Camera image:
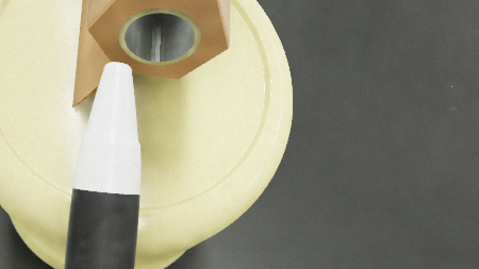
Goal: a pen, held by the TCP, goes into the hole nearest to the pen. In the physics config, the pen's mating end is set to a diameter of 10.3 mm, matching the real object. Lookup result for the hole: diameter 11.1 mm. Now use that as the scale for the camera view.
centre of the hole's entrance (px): [159, 39]
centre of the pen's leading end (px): [118, 66]
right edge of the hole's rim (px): [194, 41]
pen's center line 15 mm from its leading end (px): [108, 167]
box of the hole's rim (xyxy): [124, 13, 194, 61]
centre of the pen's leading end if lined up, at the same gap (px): [157, 79]
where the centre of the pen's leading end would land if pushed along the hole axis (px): [121, 25]
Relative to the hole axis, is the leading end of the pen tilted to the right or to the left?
right
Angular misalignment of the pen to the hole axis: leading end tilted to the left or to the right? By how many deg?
right, 2°
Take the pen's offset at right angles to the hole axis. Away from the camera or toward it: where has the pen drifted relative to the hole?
Toward it
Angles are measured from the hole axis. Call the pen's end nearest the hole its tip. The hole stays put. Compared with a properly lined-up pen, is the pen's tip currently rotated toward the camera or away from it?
The tip is rotated 18° toward the camera.
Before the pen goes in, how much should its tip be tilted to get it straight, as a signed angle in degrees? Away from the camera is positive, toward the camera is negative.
+18°
